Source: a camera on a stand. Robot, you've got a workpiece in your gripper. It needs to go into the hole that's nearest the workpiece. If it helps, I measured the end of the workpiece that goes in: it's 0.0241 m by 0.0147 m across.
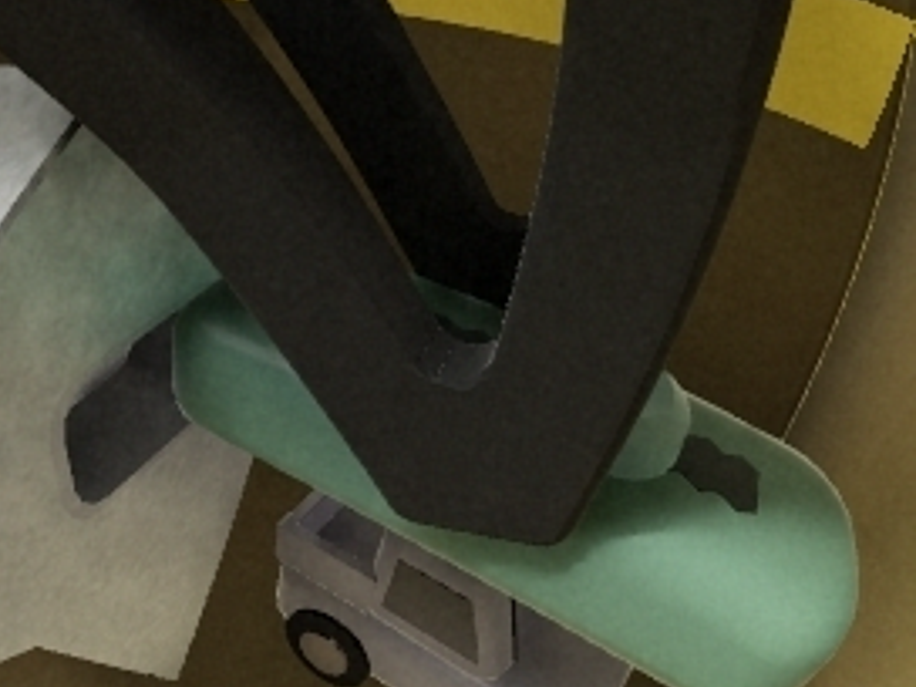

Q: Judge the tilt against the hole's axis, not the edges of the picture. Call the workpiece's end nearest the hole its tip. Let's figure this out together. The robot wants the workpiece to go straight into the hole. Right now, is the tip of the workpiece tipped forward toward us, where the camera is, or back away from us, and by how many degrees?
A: Forward toward us, 2 degrees.

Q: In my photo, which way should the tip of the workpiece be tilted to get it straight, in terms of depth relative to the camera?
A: Away from the camera

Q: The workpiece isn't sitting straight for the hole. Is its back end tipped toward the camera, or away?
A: Away

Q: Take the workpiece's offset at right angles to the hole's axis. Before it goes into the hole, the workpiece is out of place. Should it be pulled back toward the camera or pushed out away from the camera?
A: Pulled back

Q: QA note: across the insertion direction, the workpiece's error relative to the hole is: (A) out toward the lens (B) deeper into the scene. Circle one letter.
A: B

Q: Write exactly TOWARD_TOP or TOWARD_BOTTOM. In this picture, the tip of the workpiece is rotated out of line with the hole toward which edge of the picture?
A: TOWARD_TOP

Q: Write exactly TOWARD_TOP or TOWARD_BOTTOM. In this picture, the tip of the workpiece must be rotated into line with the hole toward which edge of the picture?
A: TOWARD_BOTTOM

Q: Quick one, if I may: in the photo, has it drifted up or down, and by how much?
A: Up, 11 mm

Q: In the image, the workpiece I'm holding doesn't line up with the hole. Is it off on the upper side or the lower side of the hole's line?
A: upper

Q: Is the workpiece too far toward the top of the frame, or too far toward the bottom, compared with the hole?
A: Too far toward the top
